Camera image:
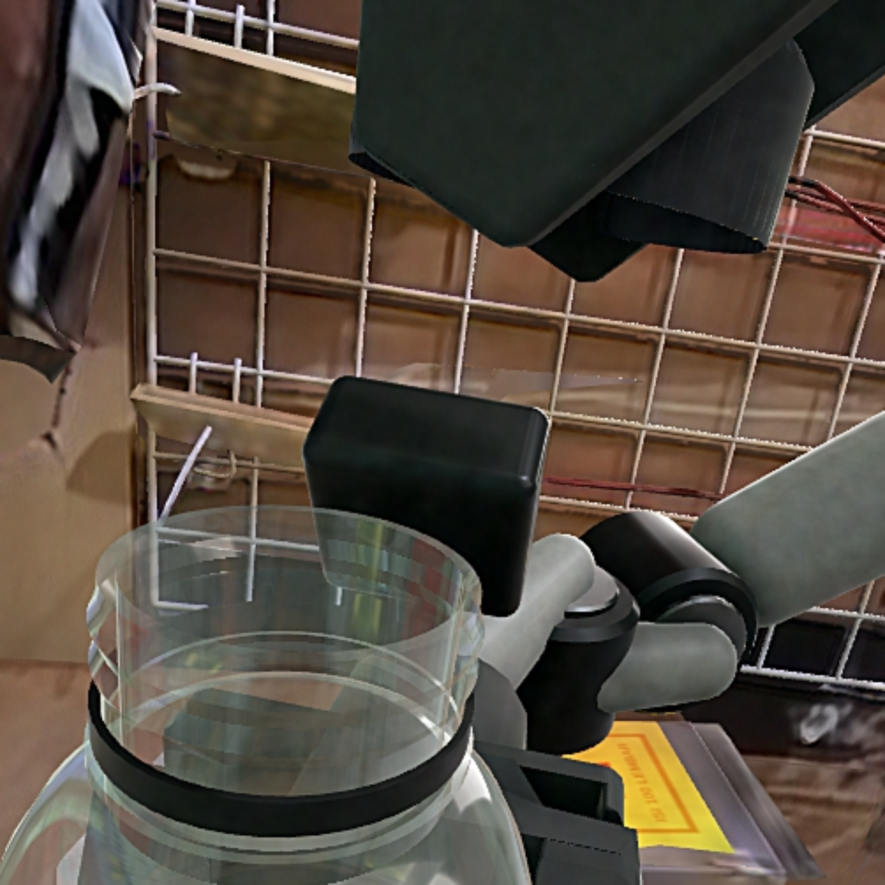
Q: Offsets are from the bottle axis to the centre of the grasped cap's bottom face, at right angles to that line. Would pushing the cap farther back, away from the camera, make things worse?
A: Yes

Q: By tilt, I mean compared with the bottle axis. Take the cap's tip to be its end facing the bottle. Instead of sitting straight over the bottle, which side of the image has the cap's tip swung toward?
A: Left

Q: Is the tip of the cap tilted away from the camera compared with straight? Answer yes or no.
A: no

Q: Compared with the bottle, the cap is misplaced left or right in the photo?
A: Right

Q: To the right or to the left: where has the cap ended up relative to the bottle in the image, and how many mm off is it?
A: To the right, 20 mm
